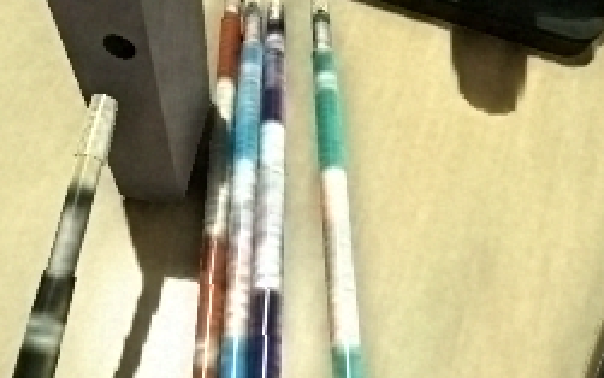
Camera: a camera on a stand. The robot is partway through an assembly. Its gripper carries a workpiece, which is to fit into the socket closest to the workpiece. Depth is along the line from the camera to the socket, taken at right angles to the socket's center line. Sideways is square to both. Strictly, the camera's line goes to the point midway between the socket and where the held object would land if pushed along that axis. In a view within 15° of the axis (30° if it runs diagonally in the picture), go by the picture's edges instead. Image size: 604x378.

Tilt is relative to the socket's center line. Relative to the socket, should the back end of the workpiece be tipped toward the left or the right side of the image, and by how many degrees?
Toward the left side, 5 degrees

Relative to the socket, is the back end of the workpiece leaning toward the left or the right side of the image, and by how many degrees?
Toward the right side, 5 degrees

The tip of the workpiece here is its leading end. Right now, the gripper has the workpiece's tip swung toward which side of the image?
Left

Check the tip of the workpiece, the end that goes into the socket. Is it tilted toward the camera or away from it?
Toward the camera

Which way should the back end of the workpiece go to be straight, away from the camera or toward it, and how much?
Toward the camera, 12 degrees.

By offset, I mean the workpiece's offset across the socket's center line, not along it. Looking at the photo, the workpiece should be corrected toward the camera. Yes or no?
Yes

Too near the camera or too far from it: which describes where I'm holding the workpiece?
Too far from it.
